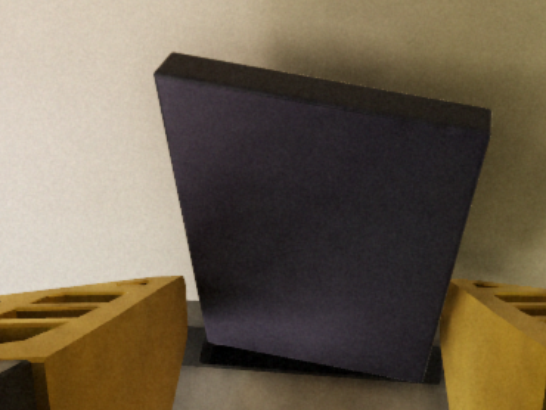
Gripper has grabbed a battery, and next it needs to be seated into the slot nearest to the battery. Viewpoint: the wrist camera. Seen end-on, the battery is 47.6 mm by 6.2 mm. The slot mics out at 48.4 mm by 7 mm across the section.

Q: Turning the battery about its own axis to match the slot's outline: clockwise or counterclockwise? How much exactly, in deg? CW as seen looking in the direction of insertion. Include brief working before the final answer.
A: Across its leading end, its midline runs from (212, 330) to (424, 371)
Matched to the slot, that would run from (207, 343) to (424, 358)
So it's rolled about 7° clockwise
=> 7° counterclockwise
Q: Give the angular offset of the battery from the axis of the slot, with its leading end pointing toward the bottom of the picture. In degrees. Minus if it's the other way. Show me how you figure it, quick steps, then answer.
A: Leading end at (317, 351)
50 mm back along its center line: (322, 193)
If it were straight, that would be at (319, 268)
The difference has a component of 79.1 px toward the top of the picture
At about 5.88 px/mm, that's 79.1 / 5.88 = 13.5 mm
Its tail end leans asin(13.5 / 50) = 16° that way, so its leading end points toward the bottom of the picture
=> 16
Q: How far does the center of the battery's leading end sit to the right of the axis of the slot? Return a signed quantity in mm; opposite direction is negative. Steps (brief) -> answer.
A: Leading end at (317, 351), slot at (312, 355)
Gap along the axis ≈ 2.9 mm
Pushed straight in, it lands at (317, 354)
Its miss has a component of 4.6 px right
Scale that way ≈ 4.51 px/mm
Offset = 4.6 / 4.51 = 1.0 mm
=> 1.0
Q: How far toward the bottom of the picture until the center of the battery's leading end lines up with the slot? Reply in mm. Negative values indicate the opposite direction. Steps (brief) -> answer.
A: Leading end at (317, 351), slot at (312, 355)
Gap along the axis ≈ 2.9 mm
Pushed straight in, it lands at (317, 354)
Its miss has a component of 1.4 px toward the top of the picture
Scale that way ≈ 4.63 px/mm
Offset = 1.4 / 4.63 = 0.3 mm
=> 0.3
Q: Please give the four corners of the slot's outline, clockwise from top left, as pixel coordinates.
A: (205, 330), (420, 348), (419, 380), (198, 363)
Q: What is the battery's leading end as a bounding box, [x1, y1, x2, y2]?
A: [206, 318, 425, 385]
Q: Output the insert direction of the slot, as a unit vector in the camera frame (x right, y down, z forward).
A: [-0.13, 0.54, 0.83]
